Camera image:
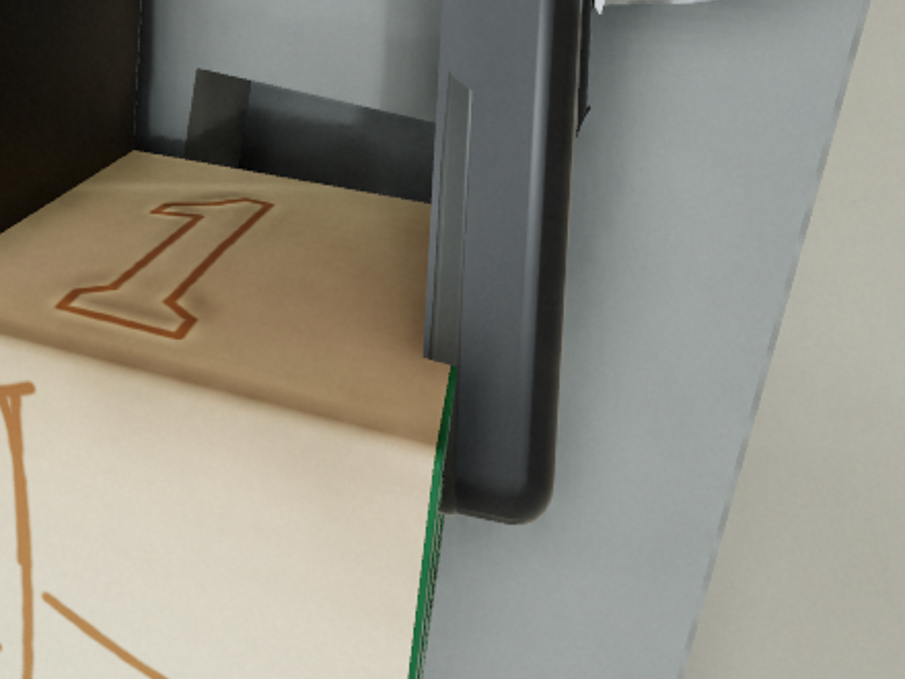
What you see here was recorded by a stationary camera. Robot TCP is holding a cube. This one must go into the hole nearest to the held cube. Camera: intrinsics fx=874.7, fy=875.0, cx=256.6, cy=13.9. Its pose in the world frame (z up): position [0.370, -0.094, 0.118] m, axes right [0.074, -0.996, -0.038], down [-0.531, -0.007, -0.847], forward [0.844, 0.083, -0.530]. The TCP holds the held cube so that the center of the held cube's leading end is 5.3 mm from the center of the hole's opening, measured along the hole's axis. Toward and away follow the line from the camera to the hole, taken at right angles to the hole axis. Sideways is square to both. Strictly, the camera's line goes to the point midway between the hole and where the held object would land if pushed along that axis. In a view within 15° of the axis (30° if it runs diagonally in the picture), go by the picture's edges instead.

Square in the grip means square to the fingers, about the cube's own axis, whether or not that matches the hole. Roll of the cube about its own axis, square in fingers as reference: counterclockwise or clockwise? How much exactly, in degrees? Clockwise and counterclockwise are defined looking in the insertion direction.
Clockwise, 3 degrees
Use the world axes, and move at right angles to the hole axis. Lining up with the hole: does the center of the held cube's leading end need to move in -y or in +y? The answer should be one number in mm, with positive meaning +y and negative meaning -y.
-4.2
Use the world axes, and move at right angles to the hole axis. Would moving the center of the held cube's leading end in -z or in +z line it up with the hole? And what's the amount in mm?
+z, 4.2 mm
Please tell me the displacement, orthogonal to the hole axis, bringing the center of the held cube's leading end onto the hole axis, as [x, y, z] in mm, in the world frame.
[0.9, -4.2, 4.2]
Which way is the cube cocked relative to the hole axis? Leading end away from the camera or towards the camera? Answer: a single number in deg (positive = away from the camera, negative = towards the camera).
-1
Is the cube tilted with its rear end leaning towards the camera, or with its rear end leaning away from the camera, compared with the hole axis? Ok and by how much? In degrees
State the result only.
Away, 1 degree
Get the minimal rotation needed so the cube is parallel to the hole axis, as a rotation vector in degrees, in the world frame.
[0, 1, 0]
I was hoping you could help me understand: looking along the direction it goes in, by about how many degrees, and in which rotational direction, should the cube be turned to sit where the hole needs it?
4° clockwise
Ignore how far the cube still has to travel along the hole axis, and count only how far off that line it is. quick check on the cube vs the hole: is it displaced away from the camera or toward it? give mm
away from the camera, 5.7 mm
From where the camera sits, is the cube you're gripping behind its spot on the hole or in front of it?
Behind
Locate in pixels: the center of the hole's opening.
[338, 282]
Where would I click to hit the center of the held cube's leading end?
[272, 351]
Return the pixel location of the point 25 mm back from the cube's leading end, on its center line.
[140, 580]
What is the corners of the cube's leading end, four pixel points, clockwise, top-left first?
[114, 144], [483, 210], [438, 570], [97, 468]
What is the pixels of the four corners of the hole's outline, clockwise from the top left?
[196, 67], [567, 153], [487, 507], [148, 390]
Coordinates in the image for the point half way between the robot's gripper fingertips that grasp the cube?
[229, 390]
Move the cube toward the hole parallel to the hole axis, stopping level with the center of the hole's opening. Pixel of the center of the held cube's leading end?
[289, 322]
